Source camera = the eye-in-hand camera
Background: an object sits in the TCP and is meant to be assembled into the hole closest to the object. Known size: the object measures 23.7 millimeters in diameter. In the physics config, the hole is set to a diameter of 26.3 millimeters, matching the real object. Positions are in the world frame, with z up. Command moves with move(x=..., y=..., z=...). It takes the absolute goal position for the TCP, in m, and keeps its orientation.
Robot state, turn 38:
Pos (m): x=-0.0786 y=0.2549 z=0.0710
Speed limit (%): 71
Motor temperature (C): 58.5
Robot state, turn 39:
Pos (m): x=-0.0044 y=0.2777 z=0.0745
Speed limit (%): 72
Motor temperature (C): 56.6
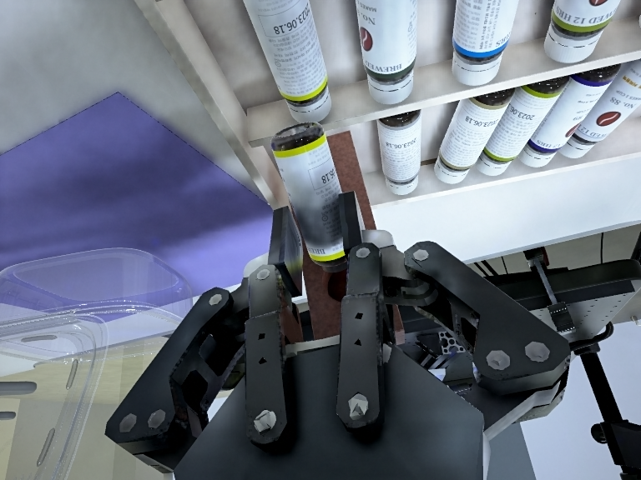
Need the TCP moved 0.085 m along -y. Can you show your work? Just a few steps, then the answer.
Now at x=-0.0044 y=0.2777 z=0.0745
Move by x=0.0000 y=-0.0850 z=0.0000
x: -0.0044 + 0.0000 = -0.0044
y: 0.2777 - 0.0850 = 0.1927
z: 0.0745 + 0.0000 = 0.0745
So: move(x=-0.0044, y=0.1927, z=0.0745)
